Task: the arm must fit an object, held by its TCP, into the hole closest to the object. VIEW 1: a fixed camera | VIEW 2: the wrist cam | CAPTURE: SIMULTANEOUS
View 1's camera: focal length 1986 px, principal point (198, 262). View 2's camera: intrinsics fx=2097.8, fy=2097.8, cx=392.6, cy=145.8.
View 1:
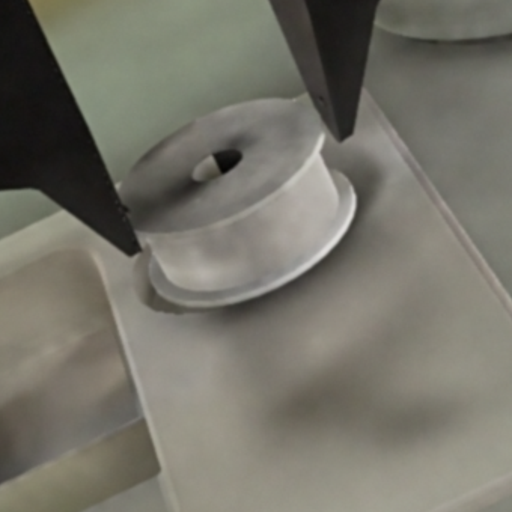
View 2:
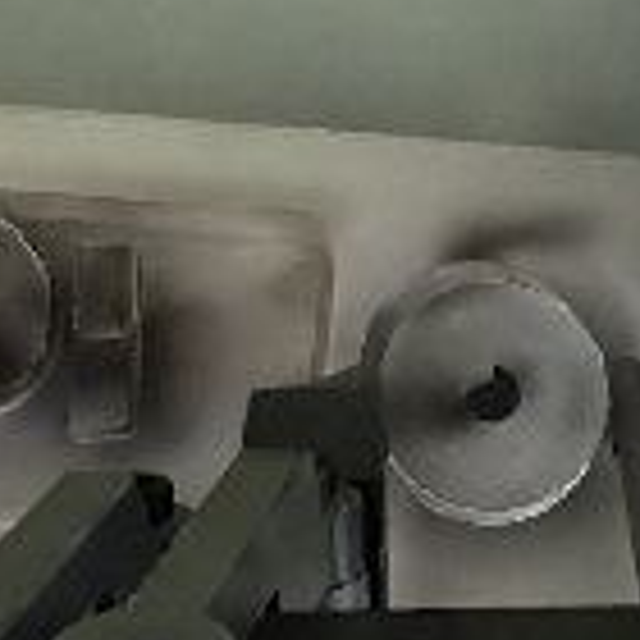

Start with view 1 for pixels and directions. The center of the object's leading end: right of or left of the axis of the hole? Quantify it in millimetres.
2 mm right

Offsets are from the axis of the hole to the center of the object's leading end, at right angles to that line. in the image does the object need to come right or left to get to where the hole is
left
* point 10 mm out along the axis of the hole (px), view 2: (477, 357)
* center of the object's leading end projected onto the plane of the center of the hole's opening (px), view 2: (487, 414)
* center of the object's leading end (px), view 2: (487, 411)

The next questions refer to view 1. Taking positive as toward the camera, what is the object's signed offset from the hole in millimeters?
+4 mm

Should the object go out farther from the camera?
Yes
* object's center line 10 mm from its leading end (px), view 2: (491, 395)
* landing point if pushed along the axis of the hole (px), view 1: (258, 249)
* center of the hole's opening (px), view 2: (474, 375)
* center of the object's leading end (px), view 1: (253, 237)
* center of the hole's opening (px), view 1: (237, 239)

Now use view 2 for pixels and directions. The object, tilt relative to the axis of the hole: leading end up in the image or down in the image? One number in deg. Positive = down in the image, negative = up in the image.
0

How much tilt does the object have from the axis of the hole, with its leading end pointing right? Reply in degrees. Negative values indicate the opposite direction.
1
